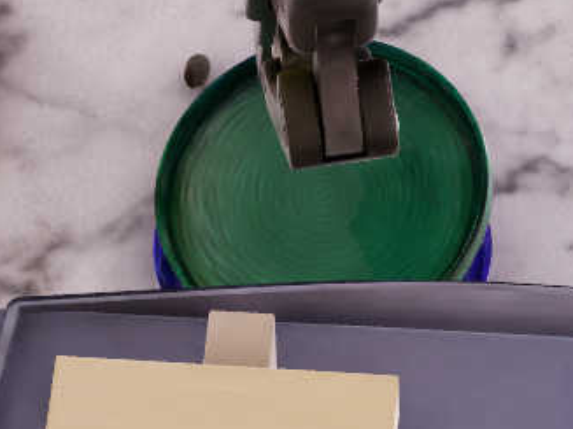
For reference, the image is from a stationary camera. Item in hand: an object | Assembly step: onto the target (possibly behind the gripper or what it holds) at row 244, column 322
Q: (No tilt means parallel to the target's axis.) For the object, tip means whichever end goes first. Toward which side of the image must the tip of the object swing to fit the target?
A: Left
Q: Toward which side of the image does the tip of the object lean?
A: Right
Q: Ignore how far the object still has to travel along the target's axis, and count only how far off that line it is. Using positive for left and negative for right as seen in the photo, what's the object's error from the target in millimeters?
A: -1.3 mm
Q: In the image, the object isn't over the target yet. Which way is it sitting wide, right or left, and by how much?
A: Right, 1.3 mm
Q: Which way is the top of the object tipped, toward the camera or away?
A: toward
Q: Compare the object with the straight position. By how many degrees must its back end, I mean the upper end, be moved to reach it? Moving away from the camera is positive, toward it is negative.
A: +14.5°
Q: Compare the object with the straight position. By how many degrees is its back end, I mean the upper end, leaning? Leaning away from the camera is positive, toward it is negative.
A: -14.5°
